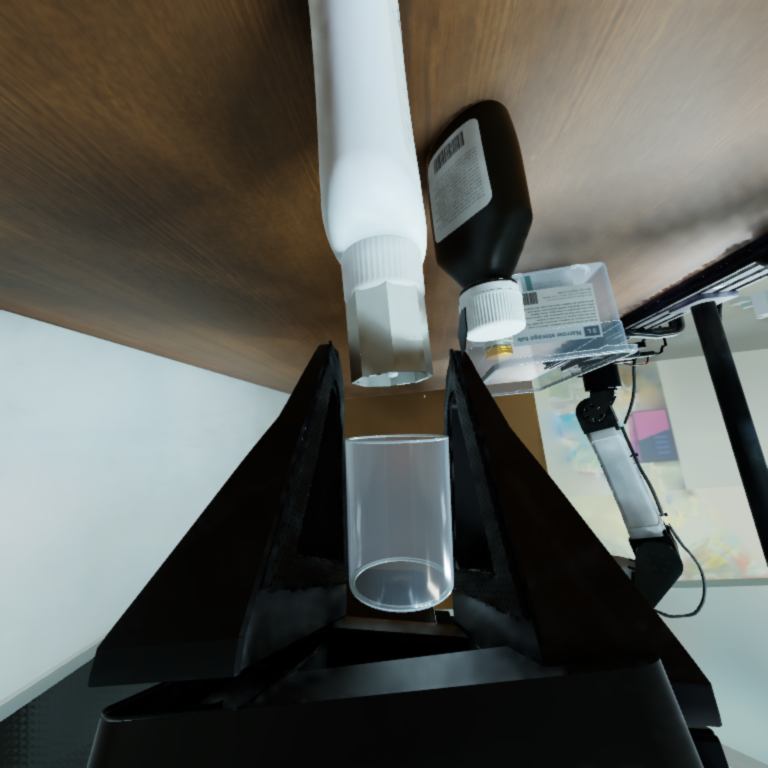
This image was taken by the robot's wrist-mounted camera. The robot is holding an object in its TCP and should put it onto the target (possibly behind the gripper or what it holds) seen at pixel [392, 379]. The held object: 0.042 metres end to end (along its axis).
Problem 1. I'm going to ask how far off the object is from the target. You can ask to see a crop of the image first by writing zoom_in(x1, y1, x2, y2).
zoom_in(210, 300, 580, 670)
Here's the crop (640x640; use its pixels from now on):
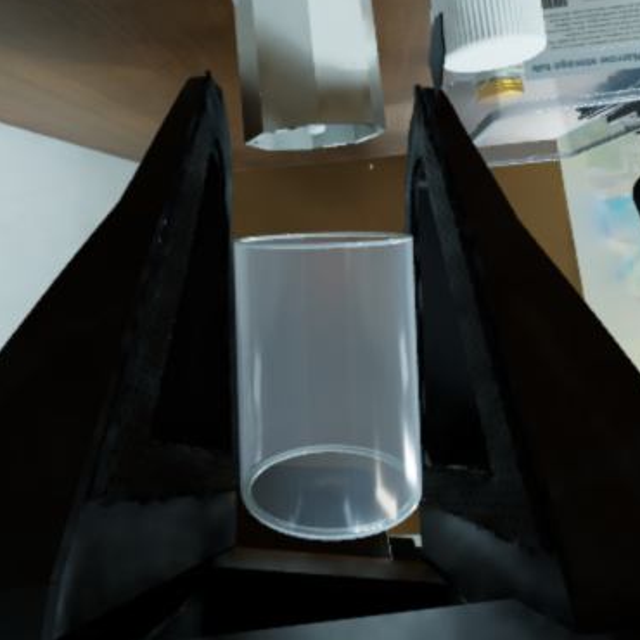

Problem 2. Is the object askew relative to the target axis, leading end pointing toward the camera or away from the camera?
toward

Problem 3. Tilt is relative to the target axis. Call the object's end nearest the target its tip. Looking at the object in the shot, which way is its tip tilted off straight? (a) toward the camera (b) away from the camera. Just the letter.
a

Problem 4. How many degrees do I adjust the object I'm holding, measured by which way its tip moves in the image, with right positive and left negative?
-4°

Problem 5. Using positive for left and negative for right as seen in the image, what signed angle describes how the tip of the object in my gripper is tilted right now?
-4°

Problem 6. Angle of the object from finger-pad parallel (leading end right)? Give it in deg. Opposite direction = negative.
-1
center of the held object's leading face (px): (322, 236)
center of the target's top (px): (316, 137)
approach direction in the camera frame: [-0.09, -0.98, 0.16]
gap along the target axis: 17.7 mm
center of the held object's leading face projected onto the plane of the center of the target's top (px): (312, 138)
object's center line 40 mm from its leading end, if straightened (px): (346, 483)
